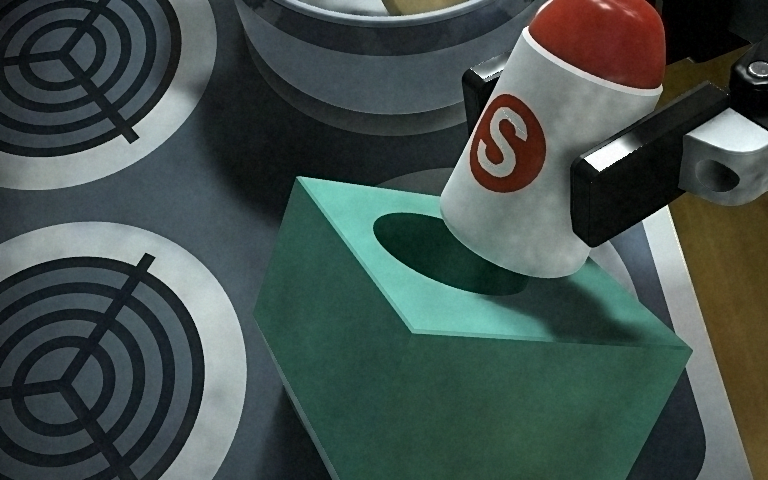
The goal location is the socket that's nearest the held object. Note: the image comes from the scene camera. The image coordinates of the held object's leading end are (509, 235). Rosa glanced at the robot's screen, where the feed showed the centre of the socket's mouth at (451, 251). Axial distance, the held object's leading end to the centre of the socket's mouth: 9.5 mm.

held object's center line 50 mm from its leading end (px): (603, 36)
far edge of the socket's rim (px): (463, 226)
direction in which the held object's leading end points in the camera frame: [-0.33, 0.82, 0.48]
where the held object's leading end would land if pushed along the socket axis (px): (494, 270)
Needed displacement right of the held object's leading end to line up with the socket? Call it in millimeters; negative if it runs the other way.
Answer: -11.0
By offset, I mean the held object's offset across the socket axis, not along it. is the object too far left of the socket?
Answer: no
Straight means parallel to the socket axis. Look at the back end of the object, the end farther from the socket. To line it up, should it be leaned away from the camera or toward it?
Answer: Away
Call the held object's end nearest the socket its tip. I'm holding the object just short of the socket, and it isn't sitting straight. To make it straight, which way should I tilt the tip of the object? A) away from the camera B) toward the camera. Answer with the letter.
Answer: B
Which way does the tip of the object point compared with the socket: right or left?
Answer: Left
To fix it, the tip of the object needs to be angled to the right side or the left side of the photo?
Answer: It needs to be angled to the right side.
